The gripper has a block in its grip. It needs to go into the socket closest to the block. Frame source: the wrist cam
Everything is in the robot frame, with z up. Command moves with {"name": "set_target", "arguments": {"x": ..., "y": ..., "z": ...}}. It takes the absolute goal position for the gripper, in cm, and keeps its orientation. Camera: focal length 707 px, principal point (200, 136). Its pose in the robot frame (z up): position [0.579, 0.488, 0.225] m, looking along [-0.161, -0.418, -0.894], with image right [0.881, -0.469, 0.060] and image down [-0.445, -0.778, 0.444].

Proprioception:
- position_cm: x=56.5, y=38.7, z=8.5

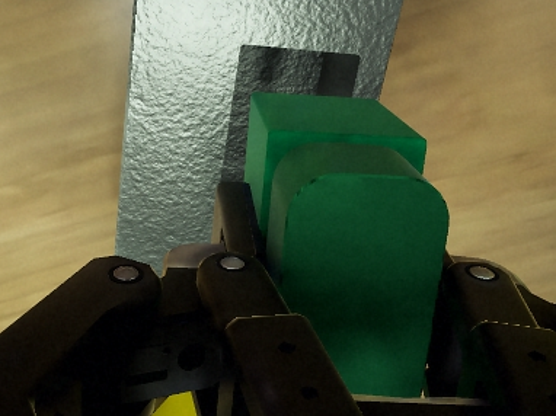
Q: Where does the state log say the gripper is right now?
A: x=56.5, y=38.7, z=8.5
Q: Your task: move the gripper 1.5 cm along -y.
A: {"name": "set_target", "arguments": {"x": 56.5, "y": 37.2, "z": 8.5}}
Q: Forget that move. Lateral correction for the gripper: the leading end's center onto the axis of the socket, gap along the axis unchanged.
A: {"name": "set_target", "arguments": {"x": 56.6, "y": 39.1, "z": 8.5}}
